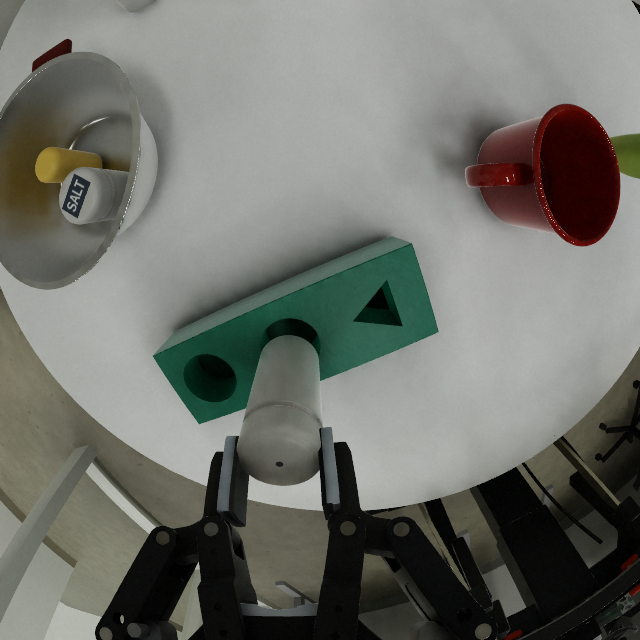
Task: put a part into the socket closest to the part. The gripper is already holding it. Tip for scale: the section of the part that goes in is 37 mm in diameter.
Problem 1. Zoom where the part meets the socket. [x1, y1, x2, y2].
[190, 300, 410, 520]
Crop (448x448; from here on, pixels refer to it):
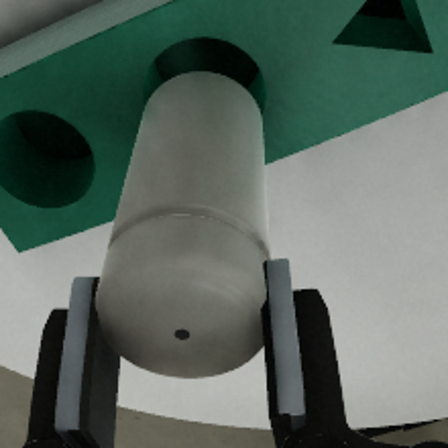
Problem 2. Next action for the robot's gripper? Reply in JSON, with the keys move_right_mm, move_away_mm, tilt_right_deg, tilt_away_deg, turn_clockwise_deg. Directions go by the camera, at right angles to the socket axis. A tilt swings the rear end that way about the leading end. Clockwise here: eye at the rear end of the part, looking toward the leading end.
{"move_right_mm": -0.2, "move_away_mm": -6.2, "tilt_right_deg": 1, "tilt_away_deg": -2, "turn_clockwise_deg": 0}
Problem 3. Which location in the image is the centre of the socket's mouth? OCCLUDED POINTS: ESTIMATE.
(204, 95)
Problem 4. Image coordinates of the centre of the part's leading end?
(202, 122)
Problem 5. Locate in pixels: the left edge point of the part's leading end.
(145, 116)
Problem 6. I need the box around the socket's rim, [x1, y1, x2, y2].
[142, 37, 266, 149]
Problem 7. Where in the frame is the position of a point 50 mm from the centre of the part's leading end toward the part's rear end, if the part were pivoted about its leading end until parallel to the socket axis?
(195, 217)
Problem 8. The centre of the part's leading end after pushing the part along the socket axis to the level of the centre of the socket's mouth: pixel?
(203, 113)
